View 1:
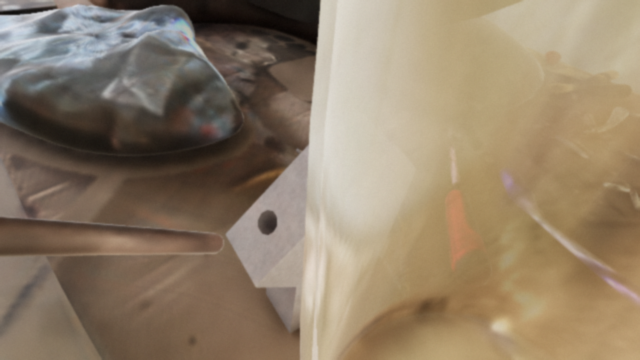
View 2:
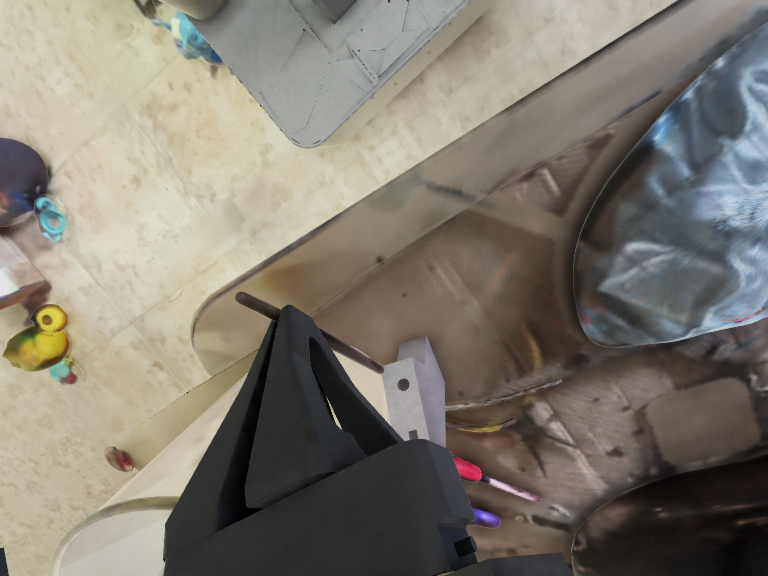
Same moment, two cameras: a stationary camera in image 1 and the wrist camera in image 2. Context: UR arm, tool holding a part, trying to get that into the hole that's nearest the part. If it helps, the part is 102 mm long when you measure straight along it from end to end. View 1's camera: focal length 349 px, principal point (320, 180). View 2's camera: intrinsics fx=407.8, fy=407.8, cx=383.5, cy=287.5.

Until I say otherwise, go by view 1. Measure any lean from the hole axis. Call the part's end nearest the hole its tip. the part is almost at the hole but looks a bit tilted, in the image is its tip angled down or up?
its tip is angled up.
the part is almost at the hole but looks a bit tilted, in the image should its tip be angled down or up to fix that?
its tip should be angled down.
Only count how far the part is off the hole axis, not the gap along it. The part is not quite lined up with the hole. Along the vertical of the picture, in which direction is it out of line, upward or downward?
Downward
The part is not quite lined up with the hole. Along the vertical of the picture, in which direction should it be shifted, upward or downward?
Upward
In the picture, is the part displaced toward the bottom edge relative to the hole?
Yes
